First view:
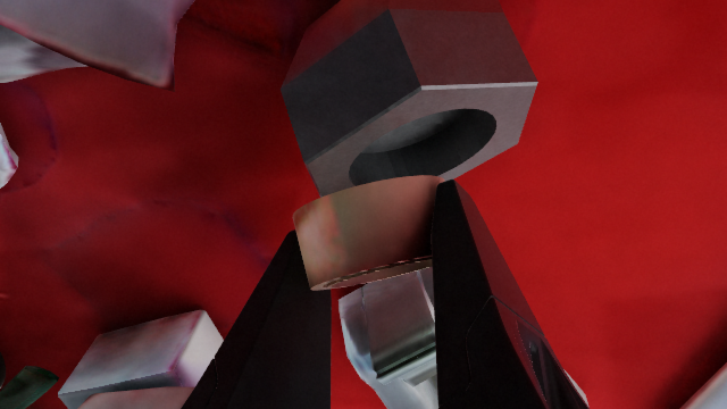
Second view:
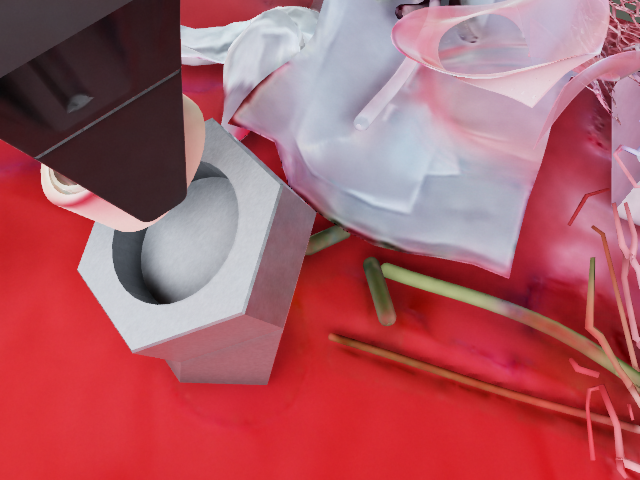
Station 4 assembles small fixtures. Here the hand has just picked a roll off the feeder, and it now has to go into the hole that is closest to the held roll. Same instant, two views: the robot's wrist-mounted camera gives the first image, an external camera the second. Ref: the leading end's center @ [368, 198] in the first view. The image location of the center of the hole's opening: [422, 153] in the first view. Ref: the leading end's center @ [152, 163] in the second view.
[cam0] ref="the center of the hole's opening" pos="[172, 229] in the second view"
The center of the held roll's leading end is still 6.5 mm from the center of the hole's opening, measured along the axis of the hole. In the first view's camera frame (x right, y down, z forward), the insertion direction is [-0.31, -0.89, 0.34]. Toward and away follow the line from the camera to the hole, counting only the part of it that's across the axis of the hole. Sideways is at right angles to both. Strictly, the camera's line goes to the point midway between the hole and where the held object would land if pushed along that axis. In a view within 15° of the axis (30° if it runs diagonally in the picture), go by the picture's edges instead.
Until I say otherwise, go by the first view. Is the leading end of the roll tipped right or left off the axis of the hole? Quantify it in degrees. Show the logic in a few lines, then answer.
Leading end at [368, 198]
10 mm back along its center line: [379, 239]
If it were straight, that would be at [382, 237]
The difference has a component of 3.7 px left
At about 4.38 px/mm, that's 3.7 / 4.38 = 0.8 mm
Its back end leans asin(0.8 / 10) = 5° that way, so its leading end points right
So: Right, 5 degrees
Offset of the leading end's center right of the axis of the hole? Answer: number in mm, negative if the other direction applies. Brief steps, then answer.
Leading end at [368, 198], hole at [422, 153]
Gap along the axis ≈ 6.5 mm
Pushed straight in, it lands at [359, 173]
Its miss has a component of 66.2 px left
Scale that way ≈ 4.23 px/mm
Offset = 66.2 / 4.23 = 15.7 mm
So: -15.7
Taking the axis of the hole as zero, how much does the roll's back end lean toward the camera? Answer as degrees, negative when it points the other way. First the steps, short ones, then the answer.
If it were straight, the roll would be seen about 70° from end-on
It's seen about 77° from end-on
Its back end leans 77 - 70 = 7° away from the camera, so its leading end points toward the camera
So: -7
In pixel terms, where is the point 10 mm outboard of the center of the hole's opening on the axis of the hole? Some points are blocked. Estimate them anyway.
[437, 190]
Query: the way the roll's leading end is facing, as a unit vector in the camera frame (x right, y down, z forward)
[-0.25, -0.94, 0.21]
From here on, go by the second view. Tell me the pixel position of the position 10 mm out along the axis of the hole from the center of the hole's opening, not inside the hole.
[145, 216]
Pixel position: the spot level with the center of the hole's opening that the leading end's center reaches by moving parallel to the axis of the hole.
[168, 173]
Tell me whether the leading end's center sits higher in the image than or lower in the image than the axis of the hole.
Higher
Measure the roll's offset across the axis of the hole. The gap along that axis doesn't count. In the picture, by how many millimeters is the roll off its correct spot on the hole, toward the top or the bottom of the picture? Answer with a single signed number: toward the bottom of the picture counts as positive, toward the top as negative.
-11.6 mm
